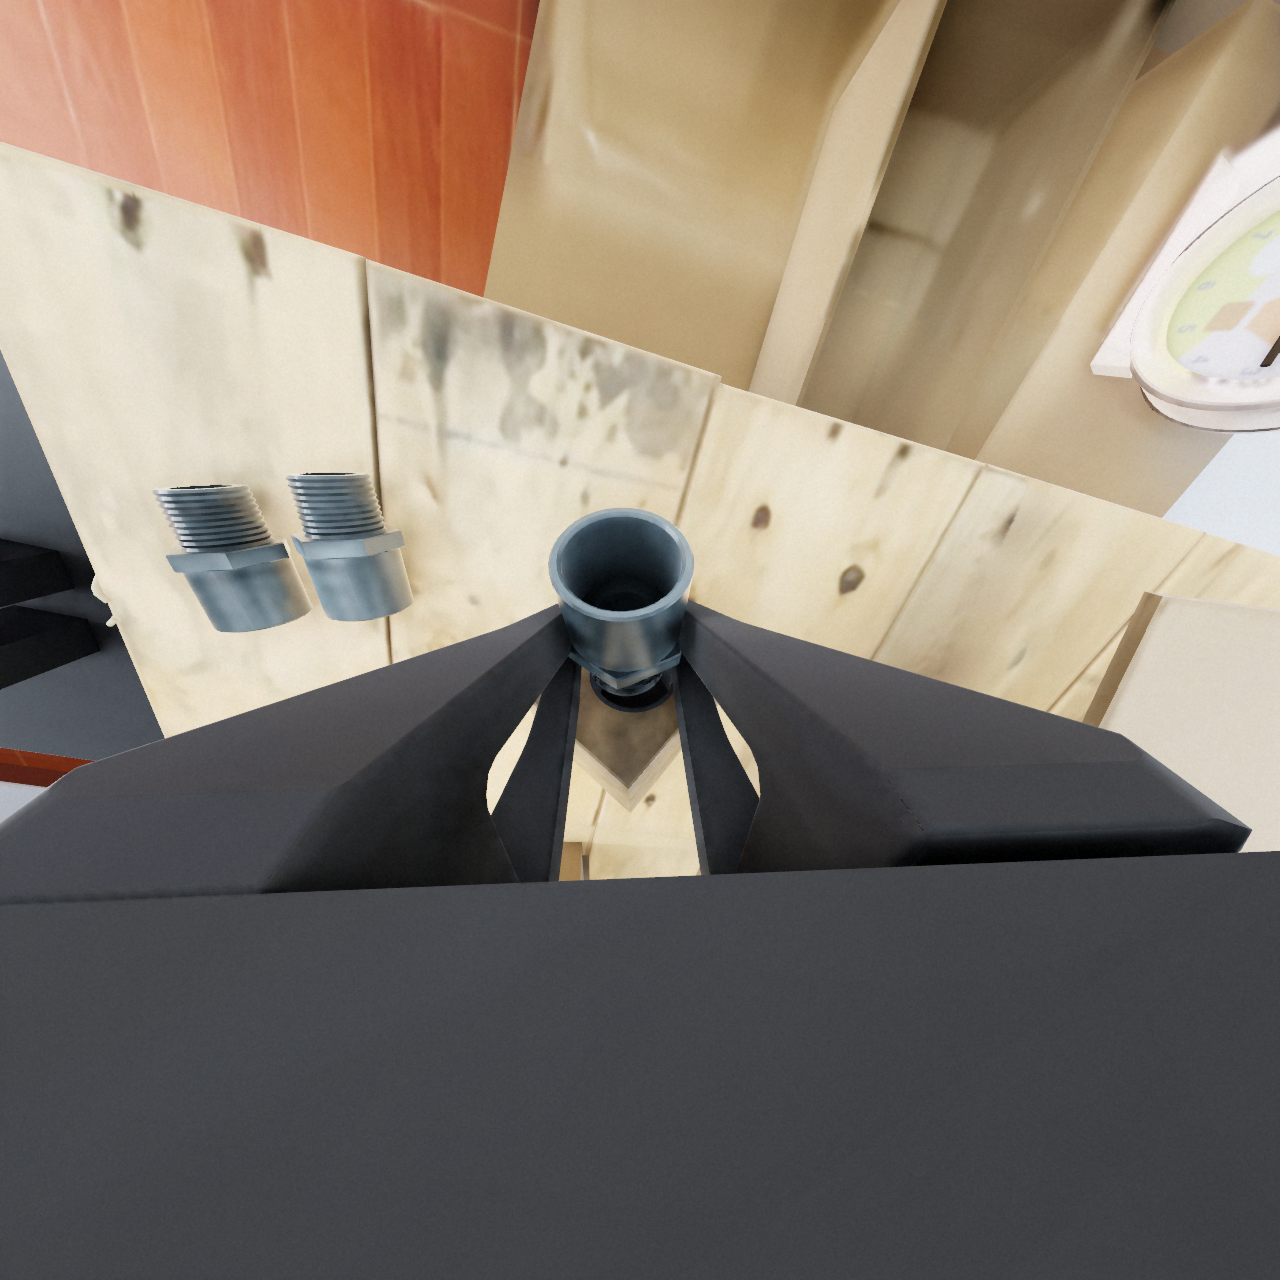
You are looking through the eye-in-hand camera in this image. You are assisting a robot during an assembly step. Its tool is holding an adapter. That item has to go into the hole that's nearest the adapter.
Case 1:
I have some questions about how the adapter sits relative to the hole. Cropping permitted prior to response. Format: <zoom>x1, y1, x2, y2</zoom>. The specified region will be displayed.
<zoom>480, 460, 780, 760</zoom>
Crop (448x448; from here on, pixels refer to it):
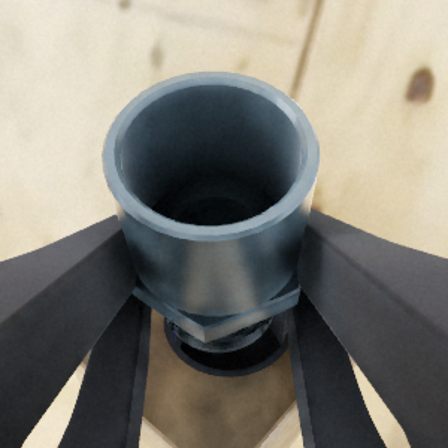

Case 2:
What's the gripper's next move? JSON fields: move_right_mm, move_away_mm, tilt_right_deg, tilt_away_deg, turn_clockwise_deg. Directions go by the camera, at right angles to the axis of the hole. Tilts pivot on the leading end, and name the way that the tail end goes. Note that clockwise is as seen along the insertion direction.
{"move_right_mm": 1.8, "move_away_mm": -0.1, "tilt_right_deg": 0, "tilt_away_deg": 10, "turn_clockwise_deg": 0}

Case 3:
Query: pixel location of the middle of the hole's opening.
(229, 317)

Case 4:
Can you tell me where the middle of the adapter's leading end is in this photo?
(219, 301)

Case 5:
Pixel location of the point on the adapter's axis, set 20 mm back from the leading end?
(216, 244)

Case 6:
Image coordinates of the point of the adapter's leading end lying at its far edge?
(218, 252)

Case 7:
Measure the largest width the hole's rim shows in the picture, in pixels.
118

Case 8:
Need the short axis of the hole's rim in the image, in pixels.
98

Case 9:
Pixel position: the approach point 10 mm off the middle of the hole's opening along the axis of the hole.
(229, 286)

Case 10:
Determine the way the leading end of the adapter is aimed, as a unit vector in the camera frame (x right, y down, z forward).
[-0.01, 0.48, 0.88]

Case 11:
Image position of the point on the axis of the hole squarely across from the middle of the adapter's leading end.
(229, 301)

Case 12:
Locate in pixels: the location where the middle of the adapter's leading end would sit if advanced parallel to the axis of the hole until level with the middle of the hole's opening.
(220, 317)

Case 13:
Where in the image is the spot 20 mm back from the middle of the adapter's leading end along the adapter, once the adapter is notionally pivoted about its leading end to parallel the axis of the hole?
(216, 226)
